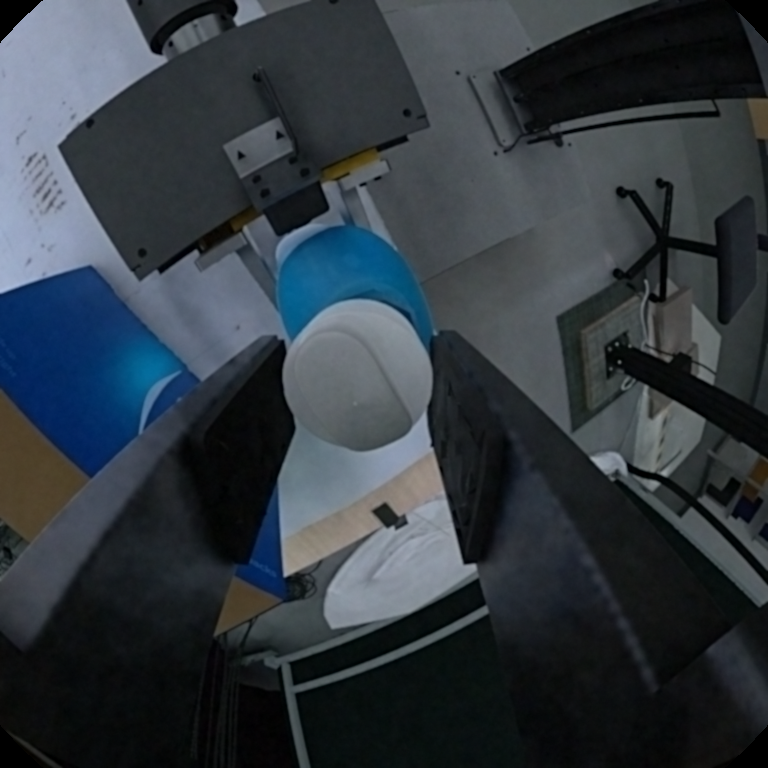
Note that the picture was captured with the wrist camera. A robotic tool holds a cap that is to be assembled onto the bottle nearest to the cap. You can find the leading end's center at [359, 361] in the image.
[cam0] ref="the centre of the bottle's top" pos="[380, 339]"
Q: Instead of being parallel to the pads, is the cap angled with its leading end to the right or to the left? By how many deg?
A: 0°
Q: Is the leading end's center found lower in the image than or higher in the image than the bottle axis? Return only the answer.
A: lower
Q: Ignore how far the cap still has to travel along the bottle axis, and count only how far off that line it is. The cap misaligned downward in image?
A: Yes
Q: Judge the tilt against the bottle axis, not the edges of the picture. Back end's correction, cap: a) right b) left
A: a
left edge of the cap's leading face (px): [298, 362]
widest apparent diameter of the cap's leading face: 123 px
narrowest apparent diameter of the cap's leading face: 116 px
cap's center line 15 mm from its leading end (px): [357, 384]
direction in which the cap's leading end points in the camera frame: [-0.02, -0.39, 0.92]
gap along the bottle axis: 13 mm
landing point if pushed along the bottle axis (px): [349, 345]
